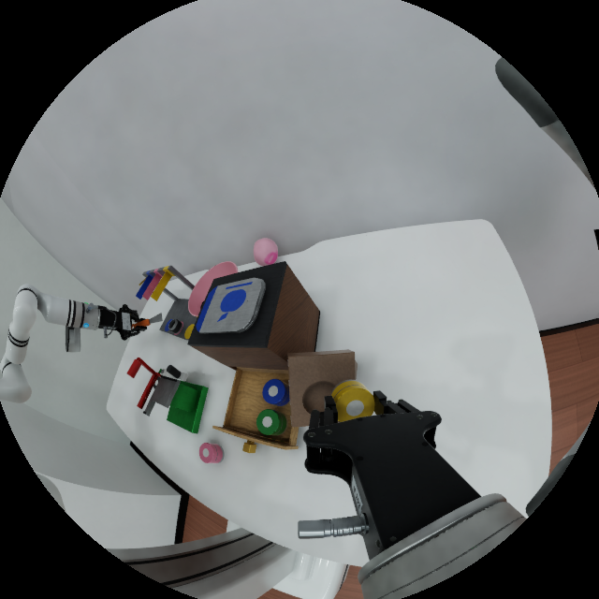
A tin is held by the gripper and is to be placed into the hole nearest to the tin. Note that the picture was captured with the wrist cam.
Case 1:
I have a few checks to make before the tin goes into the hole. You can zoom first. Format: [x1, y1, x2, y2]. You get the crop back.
[290, 340, 400, 450]
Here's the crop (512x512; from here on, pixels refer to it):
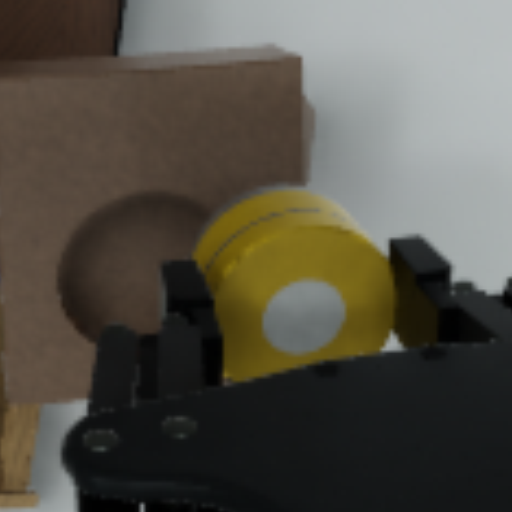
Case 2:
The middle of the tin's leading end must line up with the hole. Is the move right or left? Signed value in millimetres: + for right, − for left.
-21
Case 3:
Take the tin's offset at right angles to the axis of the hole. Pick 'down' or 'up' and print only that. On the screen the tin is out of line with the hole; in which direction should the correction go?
down
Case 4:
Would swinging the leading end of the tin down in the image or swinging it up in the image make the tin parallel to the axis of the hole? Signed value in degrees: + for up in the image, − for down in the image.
-3
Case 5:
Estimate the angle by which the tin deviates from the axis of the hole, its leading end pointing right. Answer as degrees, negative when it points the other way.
5
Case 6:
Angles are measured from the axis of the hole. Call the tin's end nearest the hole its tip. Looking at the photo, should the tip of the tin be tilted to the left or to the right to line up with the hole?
To the left.
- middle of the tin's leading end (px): (274,265)
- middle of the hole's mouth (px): (148,276)
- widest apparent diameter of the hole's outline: 182 px
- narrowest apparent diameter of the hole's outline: 161 px
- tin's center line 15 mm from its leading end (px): (290,293)
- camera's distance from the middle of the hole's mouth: 25.3 cm
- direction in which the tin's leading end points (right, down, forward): [0.01, 0.05, 1.00]
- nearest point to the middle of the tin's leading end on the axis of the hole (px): (176,326)
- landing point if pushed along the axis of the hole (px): (235,223)
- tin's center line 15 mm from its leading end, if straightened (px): (297,289)
